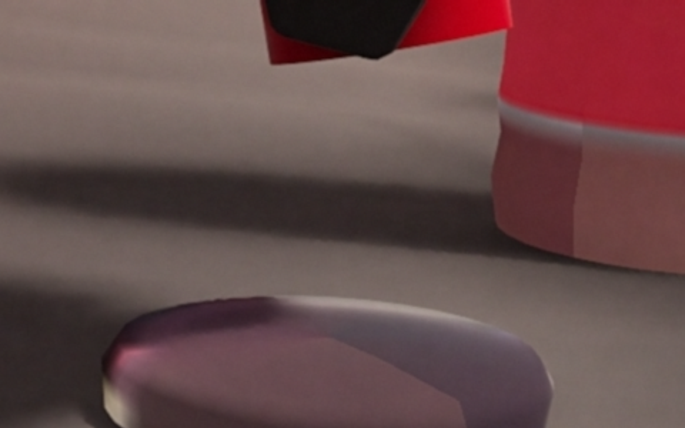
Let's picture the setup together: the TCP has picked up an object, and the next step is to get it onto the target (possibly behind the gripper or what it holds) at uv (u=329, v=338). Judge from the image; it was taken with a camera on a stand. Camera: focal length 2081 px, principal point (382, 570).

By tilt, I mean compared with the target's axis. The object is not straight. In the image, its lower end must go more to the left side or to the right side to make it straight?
left

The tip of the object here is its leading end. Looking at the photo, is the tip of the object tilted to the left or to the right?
To the right.

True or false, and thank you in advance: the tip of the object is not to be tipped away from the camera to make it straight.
False

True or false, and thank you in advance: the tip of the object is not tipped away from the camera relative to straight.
True

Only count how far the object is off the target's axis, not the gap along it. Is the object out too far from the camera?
Yes

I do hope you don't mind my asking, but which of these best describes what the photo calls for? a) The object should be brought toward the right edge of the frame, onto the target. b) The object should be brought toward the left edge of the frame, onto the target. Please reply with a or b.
b
